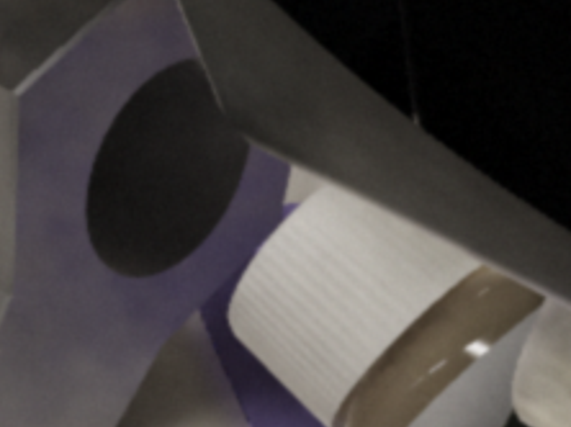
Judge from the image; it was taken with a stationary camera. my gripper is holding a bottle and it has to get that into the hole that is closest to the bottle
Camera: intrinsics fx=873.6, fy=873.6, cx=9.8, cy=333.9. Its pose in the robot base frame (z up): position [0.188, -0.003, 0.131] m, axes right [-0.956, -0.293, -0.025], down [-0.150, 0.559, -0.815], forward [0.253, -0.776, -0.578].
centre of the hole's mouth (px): (172, 173)
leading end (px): (310, 247)
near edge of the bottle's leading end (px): (266, 233)
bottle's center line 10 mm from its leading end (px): (393, 319)
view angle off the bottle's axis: 71°
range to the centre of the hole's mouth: 9.9 cm
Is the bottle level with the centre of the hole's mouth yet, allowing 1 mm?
no
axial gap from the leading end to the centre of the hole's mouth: 20 mm
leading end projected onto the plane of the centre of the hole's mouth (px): (160, 177)
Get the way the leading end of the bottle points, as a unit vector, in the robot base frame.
[0.77, -0.58, 0.29]
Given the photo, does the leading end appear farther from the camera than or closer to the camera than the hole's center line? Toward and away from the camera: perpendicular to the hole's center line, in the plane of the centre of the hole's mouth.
closer
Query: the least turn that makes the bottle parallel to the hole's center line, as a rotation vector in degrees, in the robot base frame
[10, 13, 0]
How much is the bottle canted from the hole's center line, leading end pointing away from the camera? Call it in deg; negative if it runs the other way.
-9
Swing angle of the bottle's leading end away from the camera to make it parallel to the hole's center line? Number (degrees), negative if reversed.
+9
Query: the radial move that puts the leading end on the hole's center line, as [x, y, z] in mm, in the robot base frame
[-1.1, -1.5, -0.1]
